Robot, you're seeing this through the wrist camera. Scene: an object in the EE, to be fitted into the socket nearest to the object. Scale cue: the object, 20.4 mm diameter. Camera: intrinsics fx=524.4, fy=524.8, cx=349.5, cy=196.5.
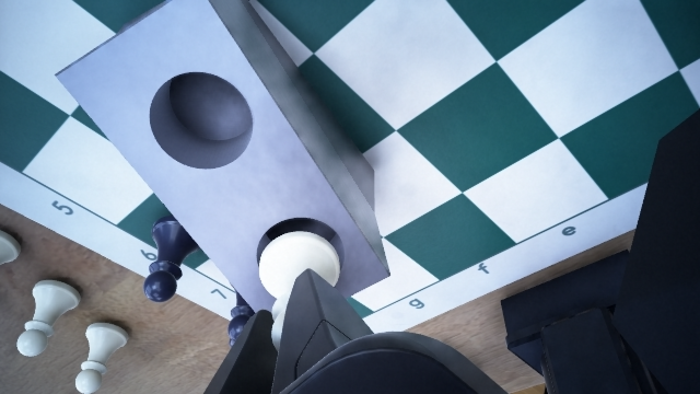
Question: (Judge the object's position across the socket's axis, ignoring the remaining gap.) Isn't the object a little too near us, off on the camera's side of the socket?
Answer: No
